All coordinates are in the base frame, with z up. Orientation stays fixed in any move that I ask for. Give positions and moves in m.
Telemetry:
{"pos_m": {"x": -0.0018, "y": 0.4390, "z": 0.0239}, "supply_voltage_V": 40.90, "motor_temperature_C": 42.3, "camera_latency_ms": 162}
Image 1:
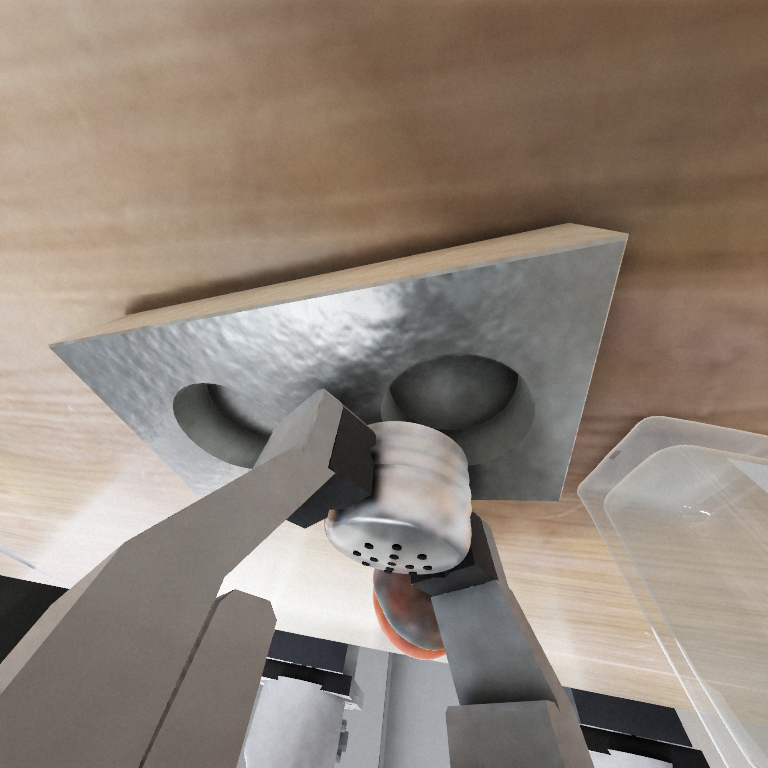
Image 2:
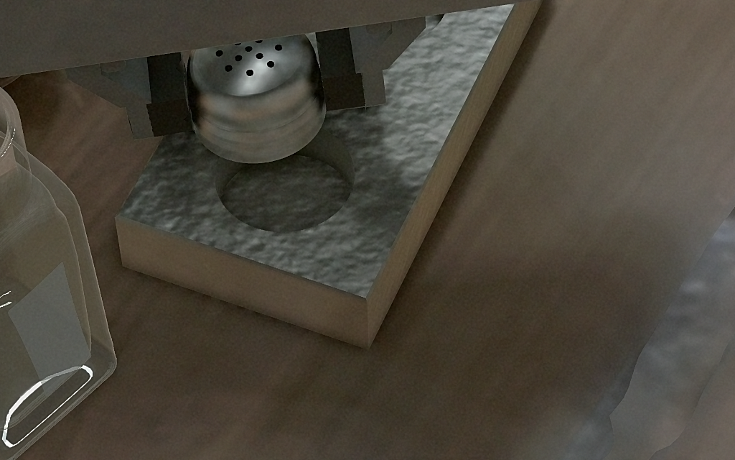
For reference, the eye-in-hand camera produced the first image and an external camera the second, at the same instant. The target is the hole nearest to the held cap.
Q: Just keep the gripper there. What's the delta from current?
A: {"x": 0.0000, "y": 0.0000, "z": 0.0000}
